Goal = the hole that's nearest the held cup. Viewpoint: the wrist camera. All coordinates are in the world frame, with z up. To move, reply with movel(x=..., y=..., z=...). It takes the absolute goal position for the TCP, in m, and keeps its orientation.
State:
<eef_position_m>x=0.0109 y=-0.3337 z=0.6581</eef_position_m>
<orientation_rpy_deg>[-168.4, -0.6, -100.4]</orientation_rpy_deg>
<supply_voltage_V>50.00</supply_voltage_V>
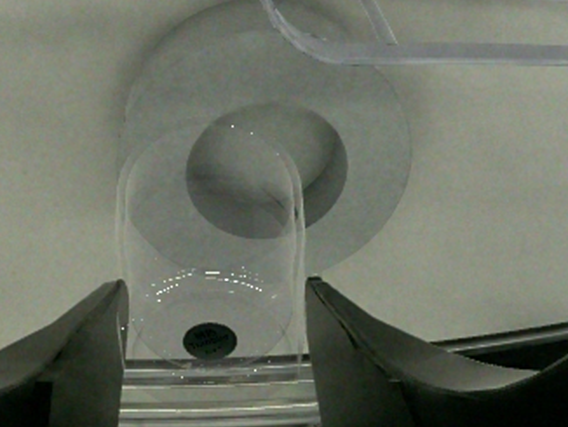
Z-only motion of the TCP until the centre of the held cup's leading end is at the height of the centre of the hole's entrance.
movel(x=0.0109, y=-0.3337, z=0.6300)

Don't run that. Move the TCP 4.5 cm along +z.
movel(x=0.0109, y=-0.3337, z=0.7031)
